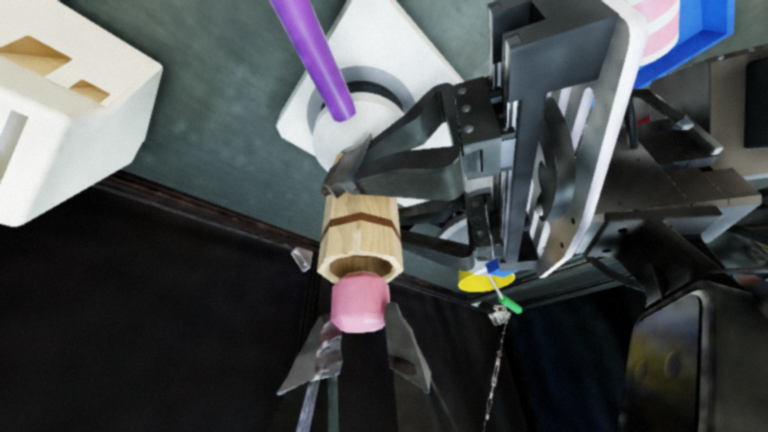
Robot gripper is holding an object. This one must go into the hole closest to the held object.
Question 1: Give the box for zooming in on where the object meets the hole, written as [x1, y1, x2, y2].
[270, 210, 420, 360]
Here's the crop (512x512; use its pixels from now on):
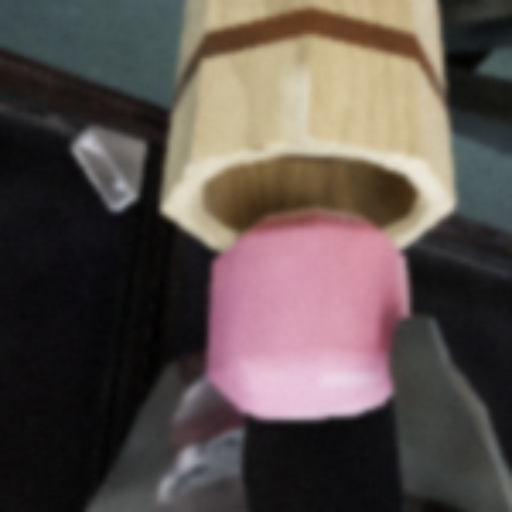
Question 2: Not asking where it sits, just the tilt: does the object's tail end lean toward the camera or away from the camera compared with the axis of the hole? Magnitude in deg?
Away, 3°
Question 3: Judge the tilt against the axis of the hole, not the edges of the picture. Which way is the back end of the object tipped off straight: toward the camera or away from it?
The back end is tipped away from the camera.
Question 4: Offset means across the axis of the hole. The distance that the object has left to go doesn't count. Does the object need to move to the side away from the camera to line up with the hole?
No
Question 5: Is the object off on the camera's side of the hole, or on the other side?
the other side
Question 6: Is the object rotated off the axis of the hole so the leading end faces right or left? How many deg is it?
Left, 2°
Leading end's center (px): (310, 231)
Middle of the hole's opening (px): (309, 209)
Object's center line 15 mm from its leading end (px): (311, 332)
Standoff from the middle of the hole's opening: 2.7 mm
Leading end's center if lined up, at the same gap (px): (309, 226)
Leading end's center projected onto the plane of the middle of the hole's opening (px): (310, 215)
